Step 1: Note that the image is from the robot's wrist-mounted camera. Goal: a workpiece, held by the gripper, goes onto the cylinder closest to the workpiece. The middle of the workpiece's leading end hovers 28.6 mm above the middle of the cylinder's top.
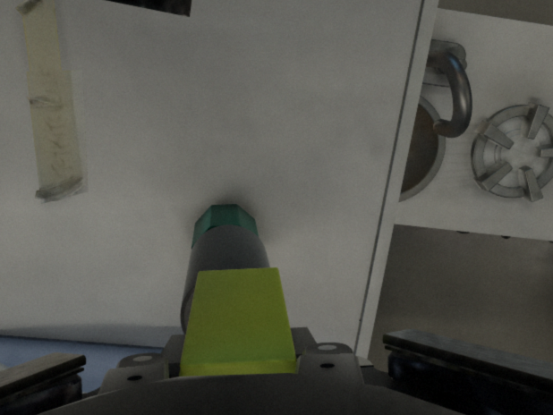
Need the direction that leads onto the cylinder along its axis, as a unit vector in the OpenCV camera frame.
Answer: [-0.08, -0.23, 0.97]
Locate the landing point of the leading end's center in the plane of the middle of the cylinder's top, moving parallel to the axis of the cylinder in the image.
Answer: (237,273)
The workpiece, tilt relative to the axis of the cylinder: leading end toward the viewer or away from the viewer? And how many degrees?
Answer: away, 2.0°
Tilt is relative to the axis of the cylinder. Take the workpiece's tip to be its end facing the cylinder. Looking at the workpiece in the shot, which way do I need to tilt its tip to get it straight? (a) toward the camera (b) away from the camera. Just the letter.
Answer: a
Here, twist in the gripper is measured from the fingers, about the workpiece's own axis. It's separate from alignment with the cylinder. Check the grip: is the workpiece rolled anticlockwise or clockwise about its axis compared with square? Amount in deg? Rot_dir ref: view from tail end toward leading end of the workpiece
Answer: clockwise, 0.3°
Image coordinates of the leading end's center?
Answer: (240,306)
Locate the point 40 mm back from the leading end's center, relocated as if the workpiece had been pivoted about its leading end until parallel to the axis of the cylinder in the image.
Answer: (245,372)
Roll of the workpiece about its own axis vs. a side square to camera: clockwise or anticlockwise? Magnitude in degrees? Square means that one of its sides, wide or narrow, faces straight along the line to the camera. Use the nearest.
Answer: anticlockwise, 2.1°
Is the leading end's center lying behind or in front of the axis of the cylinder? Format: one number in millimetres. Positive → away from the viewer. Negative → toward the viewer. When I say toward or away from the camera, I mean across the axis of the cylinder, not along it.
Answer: -20
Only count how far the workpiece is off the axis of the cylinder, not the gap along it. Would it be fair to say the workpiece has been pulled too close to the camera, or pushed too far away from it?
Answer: pulled
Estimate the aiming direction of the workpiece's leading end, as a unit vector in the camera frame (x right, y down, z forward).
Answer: [-0.04, -0.20, 0.98]
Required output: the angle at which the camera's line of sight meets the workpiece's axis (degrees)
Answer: 26.2°
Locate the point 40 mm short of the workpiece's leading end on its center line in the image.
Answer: (240,368)
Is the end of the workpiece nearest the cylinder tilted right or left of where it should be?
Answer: right
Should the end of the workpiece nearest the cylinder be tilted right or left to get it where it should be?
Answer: left
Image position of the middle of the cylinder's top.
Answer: (230,317)
